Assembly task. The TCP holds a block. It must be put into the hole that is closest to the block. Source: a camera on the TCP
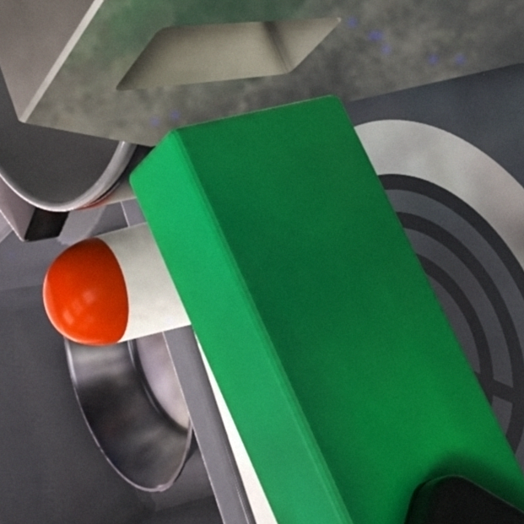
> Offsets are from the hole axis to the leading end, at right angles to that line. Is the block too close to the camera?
No.

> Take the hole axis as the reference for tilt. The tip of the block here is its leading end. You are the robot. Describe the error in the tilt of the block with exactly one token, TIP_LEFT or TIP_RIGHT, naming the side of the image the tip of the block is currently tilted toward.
TIP_LEFT

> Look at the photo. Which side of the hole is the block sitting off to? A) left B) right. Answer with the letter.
A

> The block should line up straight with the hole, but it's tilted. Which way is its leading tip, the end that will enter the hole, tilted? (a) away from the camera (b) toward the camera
b

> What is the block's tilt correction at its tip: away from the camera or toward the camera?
The tip needs 3° away from the camera.
